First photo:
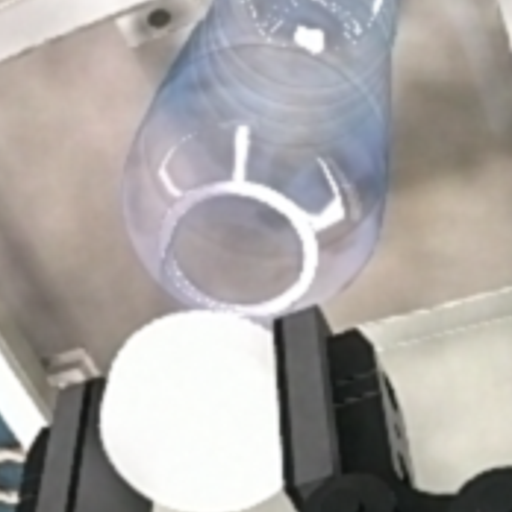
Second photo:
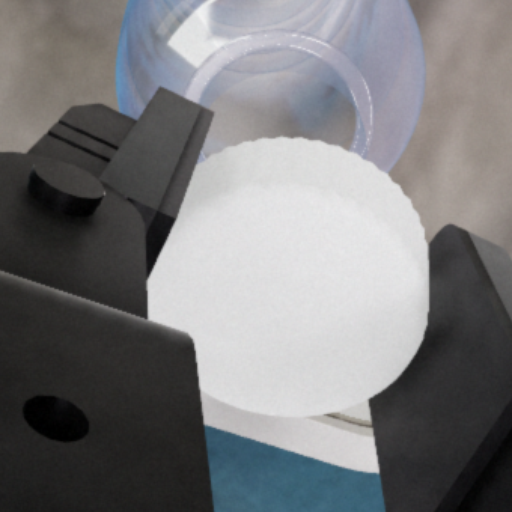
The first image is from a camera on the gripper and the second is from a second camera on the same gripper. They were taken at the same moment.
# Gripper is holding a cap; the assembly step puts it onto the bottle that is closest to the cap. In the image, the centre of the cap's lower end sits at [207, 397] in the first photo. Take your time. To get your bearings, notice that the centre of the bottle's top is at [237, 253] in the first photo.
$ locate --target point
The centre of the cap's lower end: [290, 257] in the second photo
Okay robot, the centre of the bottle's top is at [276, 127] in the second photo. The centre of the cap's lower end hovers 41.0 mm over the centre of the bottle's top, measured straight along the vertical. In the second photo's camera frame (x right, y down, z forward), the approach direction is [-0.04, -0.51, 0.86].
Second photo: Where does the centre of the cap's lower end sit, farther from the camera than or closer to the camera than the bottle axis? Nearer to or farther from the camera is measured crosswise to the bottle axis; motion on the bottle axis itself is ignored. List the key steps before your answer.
The second photo: leading end at [290, 257], bottle at [276, 127]
The first photo: leading end at [207, 397], bottle at [237, 253]
Let g be the gap along the axis, d the offset away from the second photo's camera, and s the offset to the right in the second photo
s ≈ -0.5 mm
In the second photo it looks 15.2 mm out along the axis: 0.41 g + 0.91 d = 15.2
In the first photo it looks 23.1 mm out along the axis: 0.56 g - 0.29 d + 0.78 s = 23.1
Solving: g = 41.0 mm, d = -1.8 mm
=> Closer
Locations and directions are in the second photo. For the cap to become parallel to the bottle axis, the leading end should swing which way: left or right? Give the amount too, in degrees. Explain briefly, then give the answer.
Leading end at [290, 257]
10 mm back along its center line: [281, 309]
If it were straight, that would be at [296, 307]
The difference has a component of 15.3 px left
At about 9.35 px/mm, that's 15.3 / 9.35 = 1.6 mm
Its tail end leans asin(1.6 / 10) = 9° that way, so its leading end points right
=> 9° left
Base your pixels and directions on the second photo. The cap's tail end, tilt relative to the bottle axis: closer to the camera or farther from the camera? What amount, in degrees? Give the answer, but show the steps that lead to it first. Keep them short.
Leading end at [290, 257]
10 mm back along its center line: [281, 309]
If it were straight, that would be at [296, 307]
The difference has a component of 1.0 px farther from the camera
At about 7.64 px/mm, that's 1.0 / 7.64 = 0.1 mm
Its tail end leans asin(0.1 / 10) = 1° that way, so its leading end points closer to the camera
=> 1° farther
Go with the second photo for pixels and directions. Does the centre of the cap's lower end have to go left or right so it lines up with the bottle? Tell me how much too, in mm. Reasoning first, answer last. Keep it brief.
Leading end at [290, 257], bottle at [276, 127]
Gap along the axis ≈ 41.0 mm
Pushed straight on, it lands at [272, 116]
Its miss has a component of 3.5 px left
Scale that way ≈ 6.45 px/mm
Offset = 3.5 / 6.45 = 0.5 mm
=> 0.5 mm right
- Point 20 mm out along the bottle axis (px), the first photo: [218, 315]
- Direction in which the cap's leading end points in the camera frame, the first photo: [0.05, -0.45, 0.89]
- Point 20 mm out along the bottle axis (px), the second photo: [285, 186]
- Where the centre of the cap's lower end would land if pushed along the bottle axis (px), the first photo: [246, 256]
